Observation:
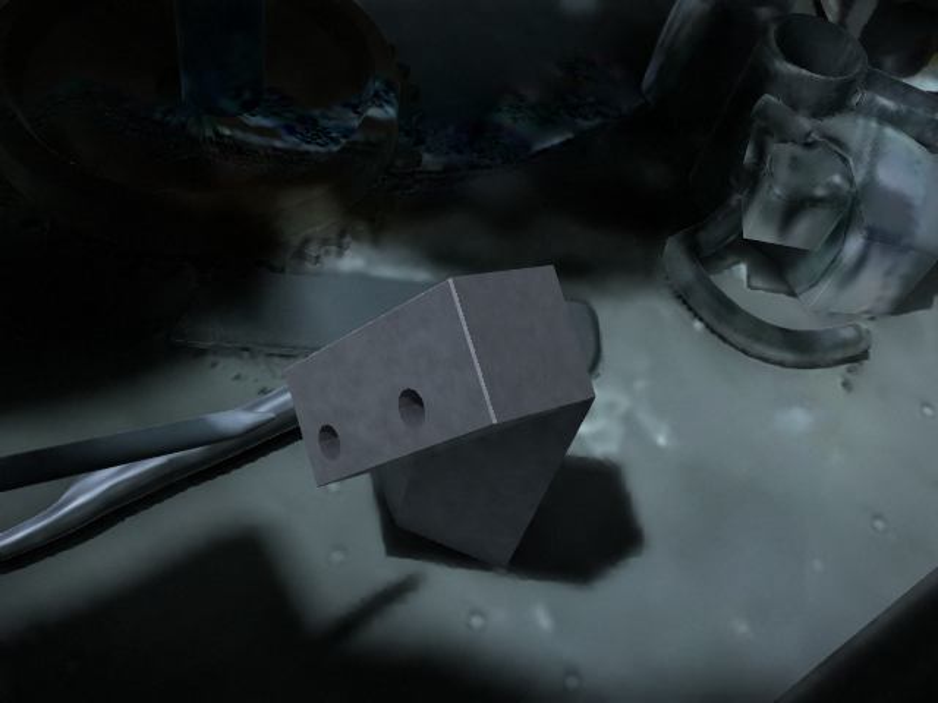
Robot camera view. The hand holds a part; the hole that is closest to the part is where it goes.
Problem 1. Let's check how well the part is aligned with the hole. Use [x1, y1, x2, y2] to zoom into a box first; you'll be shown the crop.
[70, 230, 450, 610]
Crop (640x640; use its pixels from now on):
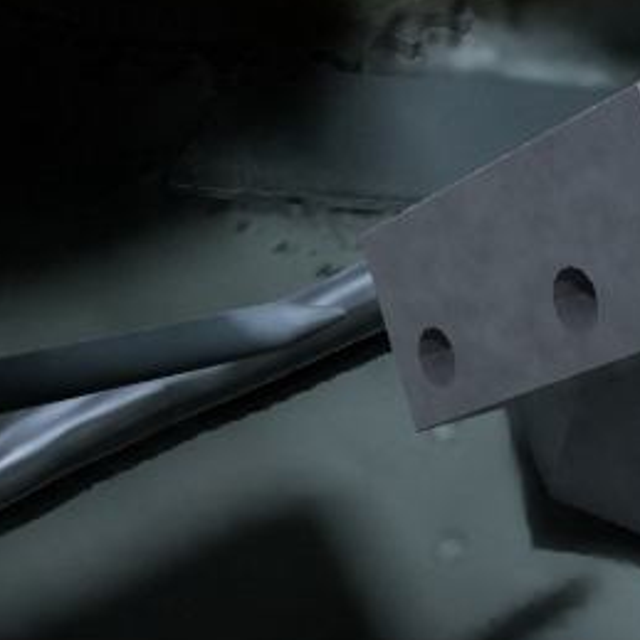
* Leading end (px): [342, 312]
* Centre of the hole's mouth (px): [574, 300]
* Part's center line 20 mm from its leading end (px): [168, 350]
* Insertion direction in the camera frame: [0.72, -0.14, 0.68]
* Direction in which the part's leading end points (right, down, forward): [0.72, -0.14, 0.68]
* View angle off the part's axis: 58.9°
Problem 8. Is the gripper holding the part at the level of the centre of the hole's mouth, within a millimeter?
No
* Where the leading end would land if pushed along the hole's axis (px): [541, 269]
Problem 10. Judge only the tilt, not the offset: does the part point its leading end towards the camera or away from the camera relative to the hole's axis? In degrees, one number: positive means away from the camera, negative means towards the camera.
0.0
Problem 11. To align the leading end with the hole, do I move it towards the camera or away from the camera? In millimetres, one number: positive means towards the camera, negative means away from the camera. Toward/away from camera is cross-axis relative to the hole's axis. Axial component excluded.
4.8
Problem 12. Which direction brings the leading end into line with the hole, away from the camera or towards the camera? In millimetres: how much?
4.8 mm towards
